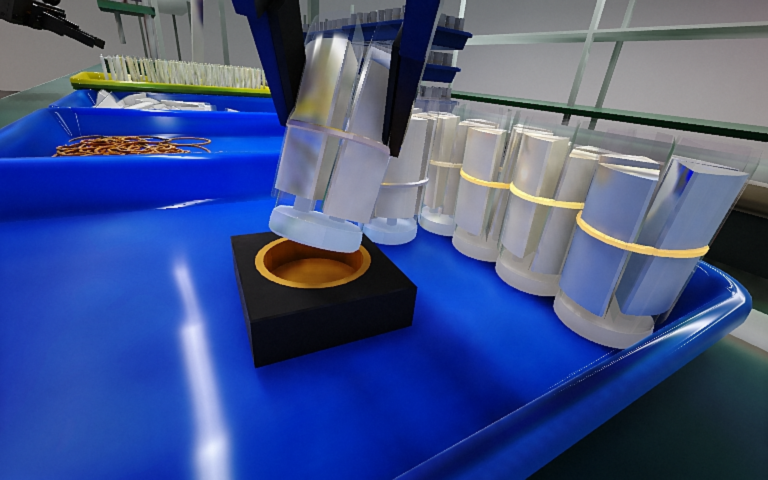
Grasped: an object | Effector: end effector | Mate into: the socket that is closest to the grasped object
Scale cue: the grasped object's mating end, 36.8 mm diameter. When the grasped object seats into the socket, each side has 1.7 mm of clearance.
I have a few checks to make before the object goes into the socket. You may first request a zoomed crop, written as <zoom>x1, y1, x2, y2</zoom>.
<zoom>70, 10, 540, 480</zoom>
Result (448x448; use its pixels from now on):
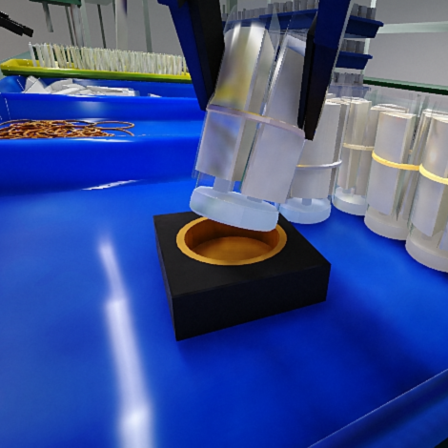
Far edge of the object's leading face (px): (229,212)

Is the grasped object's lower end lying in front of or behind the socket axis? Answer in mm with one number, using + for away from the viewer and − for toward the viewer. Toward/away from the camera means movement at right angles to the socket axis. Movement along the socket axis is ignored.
0.4
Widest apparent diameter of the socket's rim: 95 px
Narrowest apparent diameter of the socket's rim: 45 px
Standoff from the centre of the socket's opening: 7.7 mm
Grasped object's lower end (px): (232,218)

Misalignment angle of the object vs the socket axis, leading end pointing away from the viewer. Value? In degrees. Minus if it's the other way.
-17.0
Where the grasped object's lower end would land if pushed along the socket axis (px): (232,234)
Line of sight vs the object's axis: 81.5 deg
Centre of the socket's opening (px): (233,235)
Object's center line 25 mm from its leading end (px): (248,161)
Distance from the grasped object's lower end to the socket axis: 0.4 mm
